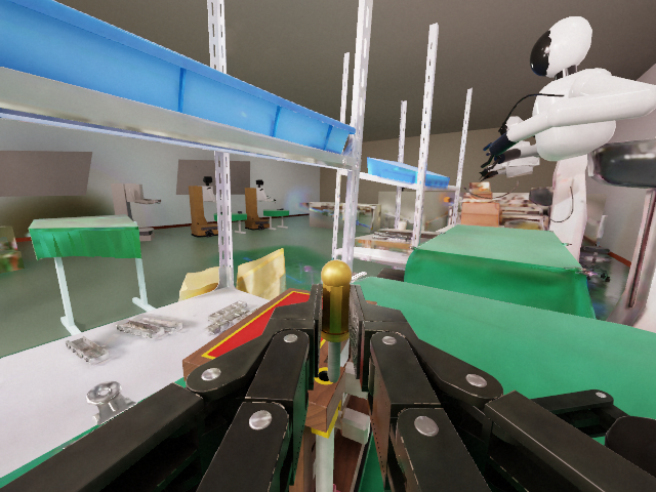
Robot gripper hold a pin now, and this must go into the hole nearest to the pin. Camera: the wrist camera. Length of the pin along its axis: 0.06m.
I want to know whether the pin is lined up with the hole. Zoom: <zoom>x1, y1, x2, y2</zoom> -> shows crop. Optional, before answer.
<zoom>270, 320, 390, 440</zoom>
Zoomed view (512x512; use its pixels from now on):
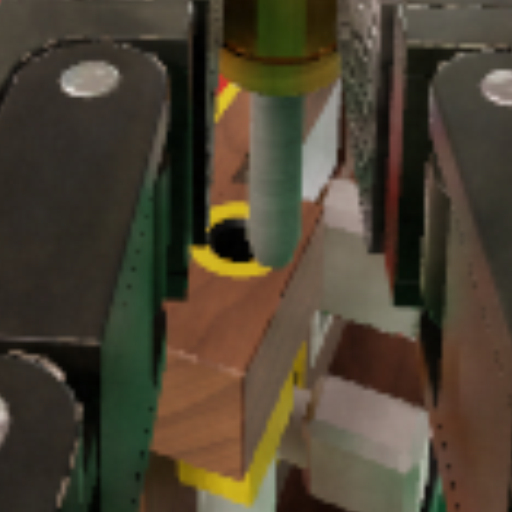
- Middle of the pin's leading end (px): [273, 259]
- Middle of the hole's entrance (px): [239, 238]
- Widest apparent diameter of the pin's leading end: 44 px
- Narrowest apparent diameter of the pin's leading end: 30 px
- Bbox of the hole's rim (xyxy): [210, 218, 269, 259]
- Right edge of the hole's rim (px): [269, 239]
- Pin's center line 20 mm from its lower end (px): [277, 97]
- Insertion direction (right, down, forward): [-0.02, 0.98, 0.20]
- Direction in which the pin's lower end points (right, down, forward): [-0.02, 0.98, 0.17]
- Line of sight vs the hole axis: 52°
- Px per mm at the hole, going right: 8.1
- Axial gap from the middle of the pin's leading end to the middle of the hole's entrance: 0.0046 m
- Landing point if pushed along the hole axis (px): [272, 293]

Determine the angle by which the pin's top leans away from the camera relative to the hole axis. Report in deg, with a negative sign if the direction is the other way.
2

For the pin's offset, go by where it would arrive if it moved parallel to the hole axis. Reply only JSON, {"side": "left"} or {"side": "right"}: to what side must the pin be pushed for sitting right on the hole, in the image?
{"side": "left"}

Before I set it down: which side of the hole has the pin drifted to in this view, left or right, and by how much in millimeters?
Right, 4.0 millimeters

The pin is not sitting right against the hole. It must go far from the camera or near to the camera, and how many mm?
Far from the camera, by 9.0 mm.

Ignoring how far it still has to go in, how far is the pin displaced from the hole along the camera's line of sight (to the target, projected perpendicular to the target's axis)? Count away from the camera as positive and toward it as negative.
-9.0 mm

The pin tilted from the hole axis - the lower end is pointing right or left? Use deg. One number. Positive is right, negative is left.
0
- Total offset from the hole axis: 0.0099 m
